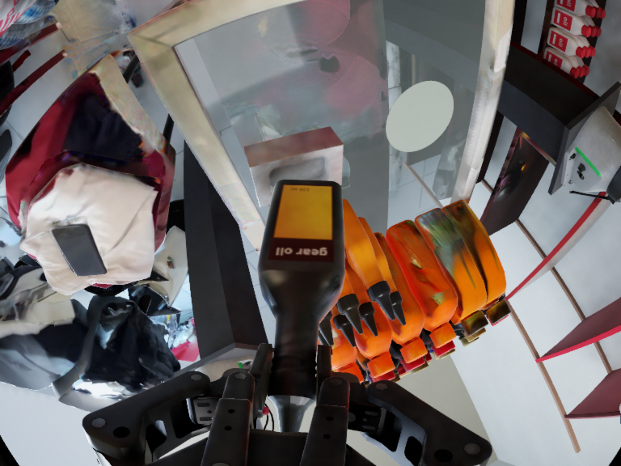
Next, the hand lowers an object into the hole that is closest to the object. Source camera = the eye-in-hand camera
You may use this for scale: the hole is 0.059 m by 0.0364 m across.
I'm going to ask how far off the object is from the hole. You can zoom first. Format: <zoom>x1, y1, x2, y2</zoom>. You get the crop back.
<zoom>140, 116, 490, 466</zoom>
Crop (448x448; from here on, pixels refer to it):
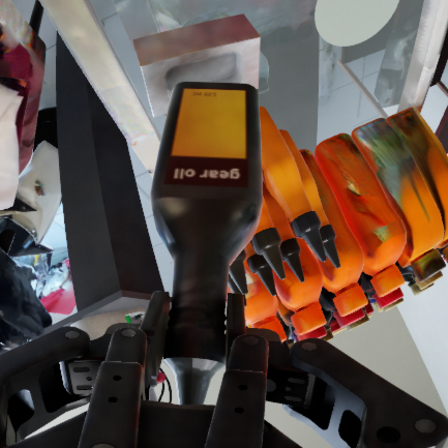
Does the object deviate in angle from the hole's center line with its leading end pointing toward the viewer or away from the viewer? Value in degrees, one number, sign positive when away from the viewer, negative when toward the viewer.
12.8
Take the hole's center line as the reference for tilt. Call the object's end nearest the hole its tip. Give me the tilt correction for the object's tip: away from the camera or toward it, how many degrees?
Toward the camera, 12.8°
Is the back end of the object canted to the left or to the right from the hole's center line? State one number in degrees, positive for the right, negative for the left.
-18.2
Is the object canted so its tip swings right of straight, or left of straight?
Right
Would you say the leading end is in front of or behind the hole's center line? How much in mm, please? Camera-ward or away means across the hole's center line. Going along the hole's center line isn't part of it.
0.4 mm behind
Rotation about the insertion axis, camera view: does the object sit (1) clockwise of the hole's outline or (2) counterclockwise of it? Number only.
1
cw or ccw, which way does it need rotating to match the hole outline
ccw
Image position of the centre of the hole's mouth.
(205, 77)
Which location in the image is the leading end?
(215, 100)
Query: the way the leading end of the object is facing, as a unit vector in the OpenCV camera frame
[0.05, -0.72, 0.70]
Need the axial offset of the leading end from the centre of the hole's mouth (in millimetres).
24.6
